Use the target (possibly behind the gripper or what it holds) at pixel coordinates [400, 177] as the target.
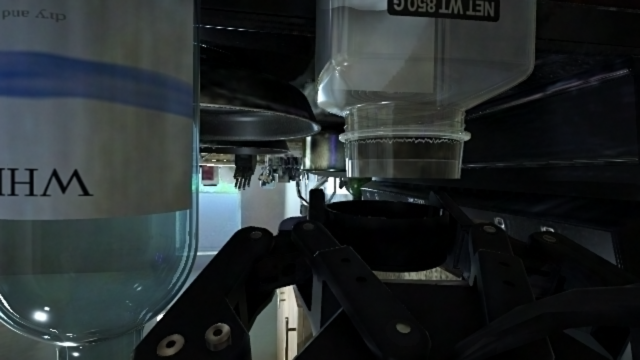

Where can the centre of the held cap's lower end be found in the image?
[383, 207]
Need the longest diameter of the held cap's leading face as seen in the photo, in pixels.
126
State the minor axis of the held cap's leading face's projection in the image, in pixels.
18
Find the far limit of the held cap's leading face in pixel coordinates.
[385, 200]
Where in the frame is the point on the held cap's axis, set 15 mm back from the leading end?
[382, 240]
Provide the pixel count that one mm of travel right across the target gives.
2.3
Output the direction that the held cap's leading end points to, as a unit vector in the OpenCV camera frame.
[0.02, -1.00, -0.07]
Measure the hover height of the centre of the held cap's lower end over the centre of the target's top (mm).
13.8
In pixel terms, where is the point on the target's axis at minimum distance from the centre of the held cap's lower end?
[400, 208]
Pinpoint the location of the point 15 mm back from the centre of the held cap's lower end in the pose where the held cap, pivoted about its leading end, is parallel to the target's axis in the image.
[383, 240]
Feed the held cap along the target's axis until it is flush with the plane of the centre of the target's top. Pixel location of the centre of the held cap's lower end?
[384, 177]
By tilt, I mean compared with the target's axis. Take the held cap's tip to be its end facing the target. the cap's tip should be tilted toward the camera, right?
no
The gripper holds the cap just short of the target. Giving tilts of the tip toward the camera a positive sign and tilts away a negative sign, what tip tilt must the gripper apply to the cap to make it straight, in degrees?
-2.5°
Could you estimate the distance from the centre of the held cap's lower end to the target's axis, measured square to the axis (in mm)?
7.2
